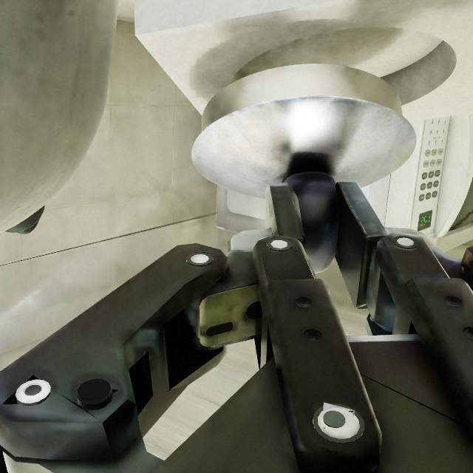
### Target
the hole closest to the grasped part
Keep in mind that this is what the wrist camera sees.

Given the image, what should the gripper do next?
Tilt the grasped part's rear end 10° to the far side, pivoting on its leading end. Move the grasped part 1.48 cm right and 0.98 cm to the far side. Then push it straight in.
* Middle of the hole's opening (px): (339, 83)
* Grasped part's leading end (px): (299, 122)
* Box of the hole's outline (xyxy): [229, 27, 455, 121]
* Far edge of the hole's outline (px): (338, 120)
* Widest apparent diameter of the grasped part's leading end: 200 px
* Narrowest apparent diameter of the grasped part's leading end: 99 px
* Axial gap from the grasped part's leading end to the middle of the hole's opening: 1.61 cm
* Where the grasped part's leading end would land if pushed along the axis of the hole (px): (296, 78)
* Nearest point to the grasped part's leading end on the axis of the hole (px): (342, 126)
